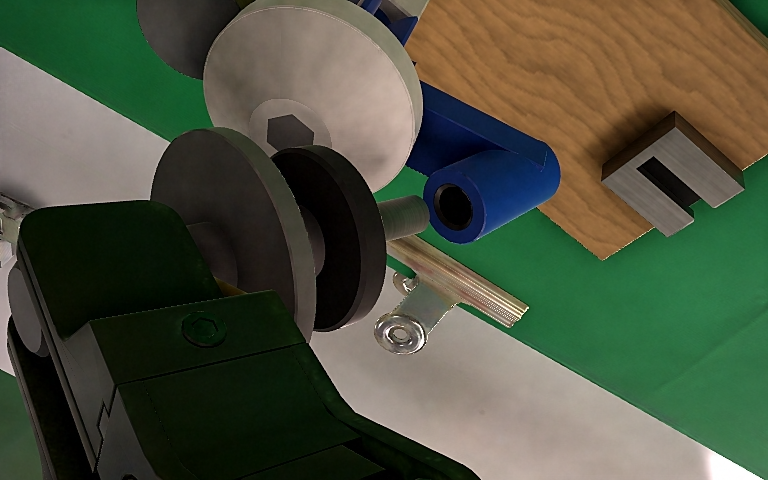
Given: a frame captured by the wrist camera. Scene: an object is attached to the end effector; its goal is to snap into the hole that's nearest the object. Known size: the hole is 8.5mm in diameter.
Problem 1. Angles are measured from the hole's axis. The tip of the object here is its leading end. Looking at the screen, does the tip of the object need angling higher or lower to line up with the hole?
Higher
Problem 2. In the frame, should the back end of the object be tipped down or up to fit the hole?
down
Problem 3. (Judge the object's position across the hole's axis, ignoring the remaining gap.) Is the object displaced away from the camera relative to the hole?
Yes
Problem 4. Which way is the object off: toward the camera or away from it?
Away from the camera, 2.6 mm.
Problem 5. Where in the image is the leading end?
(418, 213)
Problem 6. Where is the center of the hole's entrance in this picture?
(452, 206)
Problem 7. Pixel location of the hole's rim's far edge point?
(439, 213)
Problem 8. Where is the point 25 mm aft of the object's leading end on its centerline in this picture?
(325, 236)
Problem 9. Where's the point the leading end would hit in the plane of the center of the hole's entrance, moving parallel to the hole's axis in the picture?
(440, 201)
